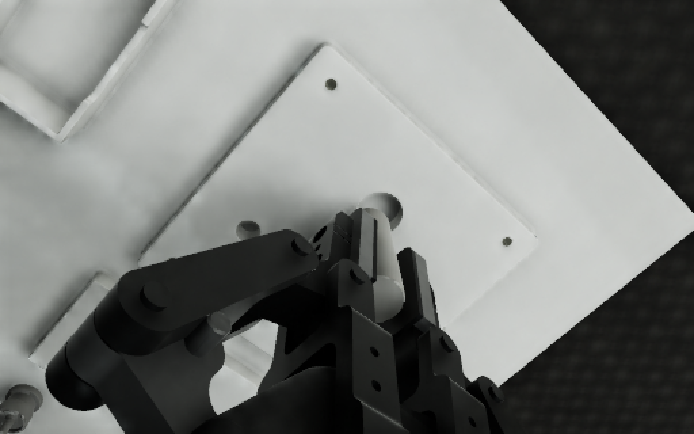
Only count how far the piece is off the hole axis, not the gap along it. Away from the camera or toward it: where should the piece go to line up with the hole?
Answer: Toward it
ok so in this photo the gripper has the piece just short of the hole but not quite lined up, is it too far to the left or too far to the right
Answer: too far to the left
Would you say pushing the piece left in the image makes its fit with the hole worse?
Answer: Yes
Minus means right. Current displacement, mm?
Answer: 5.1 mm
